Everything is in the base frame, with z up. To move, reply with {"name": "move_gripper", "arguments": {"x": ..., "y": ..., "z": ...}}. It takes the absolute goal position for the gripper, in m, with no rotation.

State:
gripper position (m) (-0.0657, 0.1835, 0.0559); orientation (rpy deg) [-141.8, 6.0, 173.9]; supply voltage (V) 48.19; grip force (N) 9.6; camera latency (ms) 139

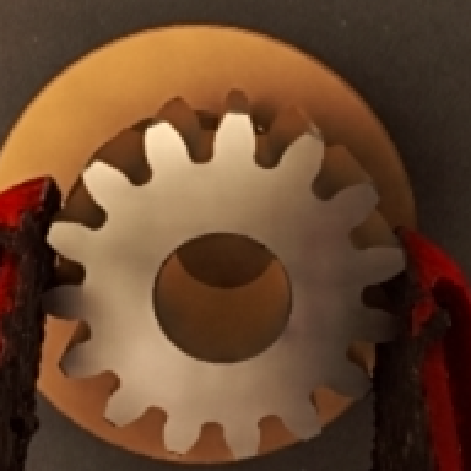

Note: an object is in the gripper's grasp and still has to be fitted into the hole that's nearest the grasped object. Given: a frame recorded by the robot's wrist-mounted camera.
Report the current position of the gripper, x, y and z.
(-0.0657, 0.1835, 0.0559)
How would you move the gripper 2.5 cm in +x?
{"name": "move_gripper", "arguments": {"x": -0.0407, "y": 0.1835, "z": 0.0559}}
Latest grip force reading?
9.6 N
